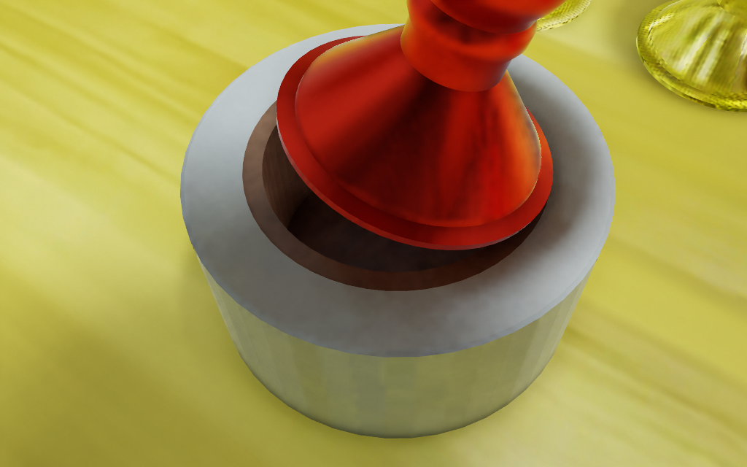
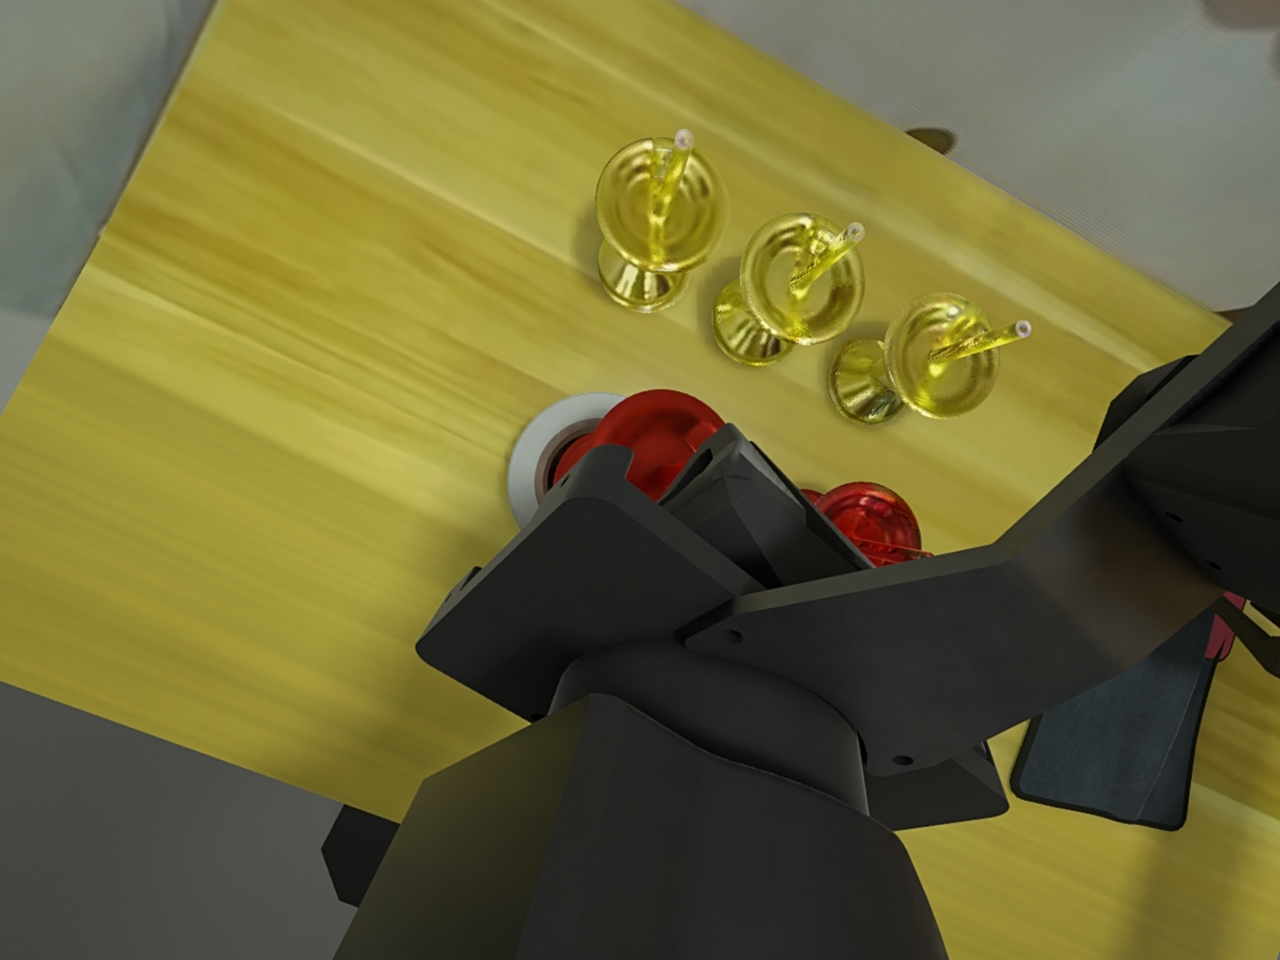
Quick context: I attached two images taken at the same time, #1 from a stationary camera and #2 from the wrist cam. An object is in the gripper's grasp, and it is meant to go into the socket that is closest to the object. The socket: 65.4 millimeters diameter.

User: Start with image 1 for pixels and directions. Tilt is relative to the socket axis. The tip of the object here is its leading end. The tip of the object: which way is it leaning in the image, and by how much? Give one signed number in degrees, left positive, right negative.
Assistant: 16.1°
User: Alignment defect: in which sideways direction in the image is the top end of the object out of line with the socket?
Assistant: Right
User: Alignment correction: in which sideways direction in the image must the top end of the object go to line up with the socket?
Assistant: Left
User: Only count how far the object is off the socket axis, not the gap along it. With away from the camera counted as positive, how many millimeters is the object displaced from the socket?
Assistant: -4 mm
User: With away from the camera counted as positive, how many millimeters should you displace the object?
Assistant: 4 mm
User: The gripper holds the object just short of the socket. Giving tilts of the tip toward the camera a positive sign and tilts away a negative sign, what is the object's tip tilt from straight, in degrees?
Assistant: +3.5°
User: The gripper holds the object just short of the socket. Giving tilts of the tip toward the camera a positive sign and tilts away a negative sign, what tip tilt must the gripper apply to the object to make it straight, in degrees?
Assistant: -3.5°
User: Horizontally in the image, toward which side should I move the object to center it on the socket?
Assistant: The left.
